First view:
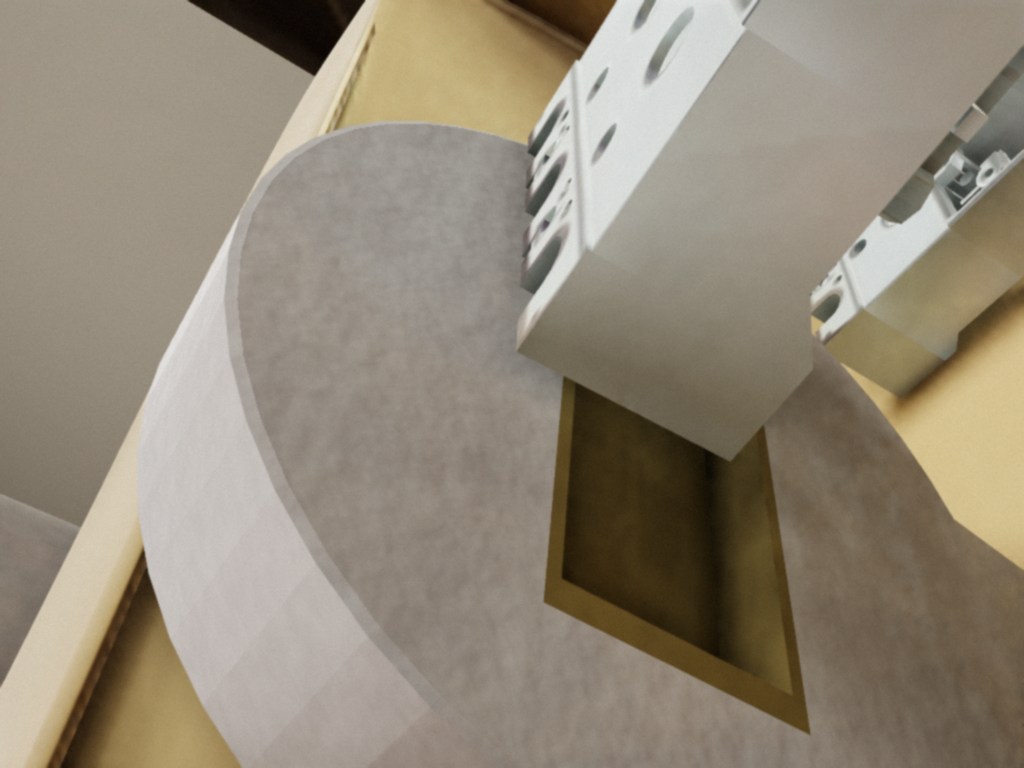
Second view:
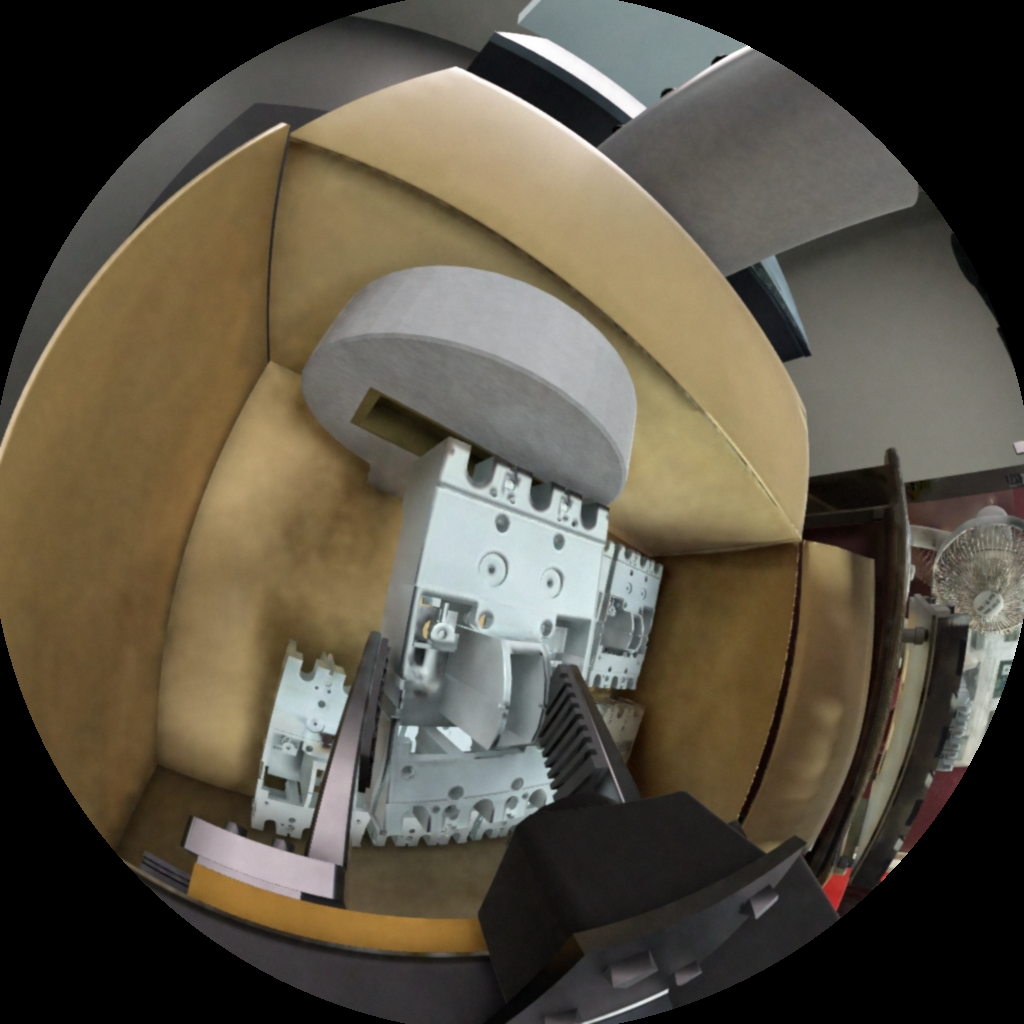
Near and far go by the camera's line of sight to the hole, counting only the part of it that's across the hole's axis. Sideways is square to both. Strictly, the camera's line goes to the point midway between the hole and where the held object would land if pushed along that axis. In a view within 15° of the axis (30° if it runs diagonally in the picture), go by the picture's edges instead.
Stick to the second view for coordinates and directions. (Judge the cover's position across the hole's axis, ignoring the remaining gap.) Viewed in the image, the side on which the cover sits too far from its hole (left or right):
Right
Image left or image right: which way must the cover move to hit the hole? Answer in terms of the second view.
Image left
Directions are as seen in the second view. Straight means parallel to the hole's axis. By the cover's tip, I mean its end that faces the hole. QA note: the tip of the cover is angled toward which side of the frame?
Left
